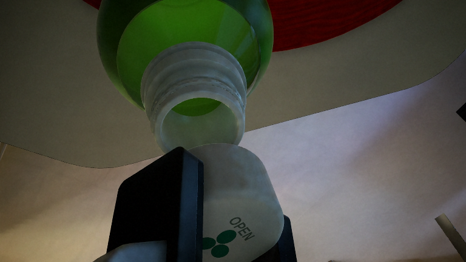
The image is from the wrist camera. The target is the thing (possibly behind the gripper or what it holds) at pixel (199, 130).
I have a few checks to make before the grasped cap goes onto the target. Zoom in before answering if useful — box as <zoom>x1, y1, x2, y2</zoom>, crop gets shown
<zoom>60, 0, 320, 260</zoom>
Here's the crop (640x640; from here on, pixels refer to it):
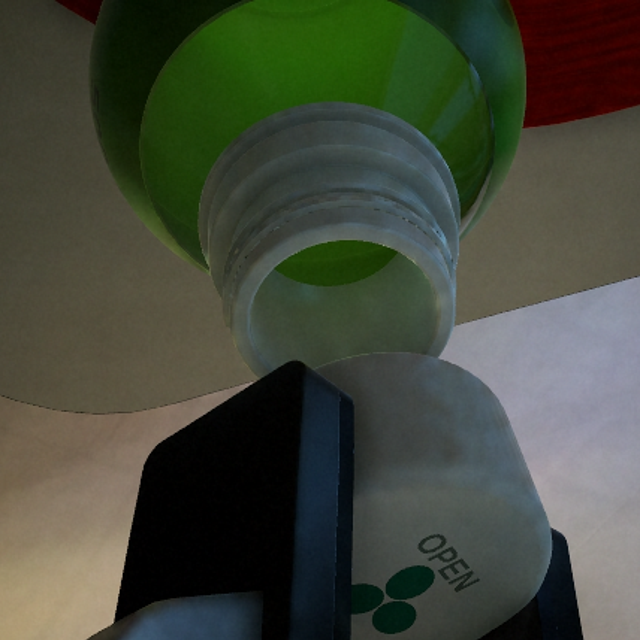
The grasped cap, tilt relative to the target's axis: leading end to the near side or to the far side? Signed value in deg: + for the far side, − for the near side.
-1.3
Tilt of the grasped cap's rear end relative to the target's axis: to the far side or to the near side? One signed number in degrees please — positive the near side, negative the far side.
-1.3
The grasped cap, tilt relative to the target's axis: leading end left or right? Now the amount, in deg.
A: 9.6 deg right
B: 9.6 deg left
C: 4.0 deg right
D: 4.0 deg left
D
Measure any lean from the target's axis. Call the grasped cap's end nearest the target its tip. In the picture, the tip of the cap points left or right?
left
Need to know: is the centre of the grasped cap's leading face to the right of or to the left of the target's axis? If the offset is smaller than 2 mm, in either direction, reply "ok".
ok
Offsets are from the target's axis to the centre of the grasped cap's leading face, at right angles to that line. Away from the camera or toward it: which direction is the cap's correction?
Toward the camera.
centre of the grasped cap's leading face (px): [370, 457]
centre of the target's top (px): [344, 321]
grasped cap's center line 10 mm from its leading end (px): [388, 527]
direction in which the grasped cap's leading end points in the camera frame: [-0.21, -0.60, 0.77]
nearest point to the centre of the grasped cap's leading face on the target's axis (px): [355, 393]
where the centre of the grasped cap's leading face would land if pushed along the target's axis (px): [359, 382]
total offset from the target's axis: 0.0091 m
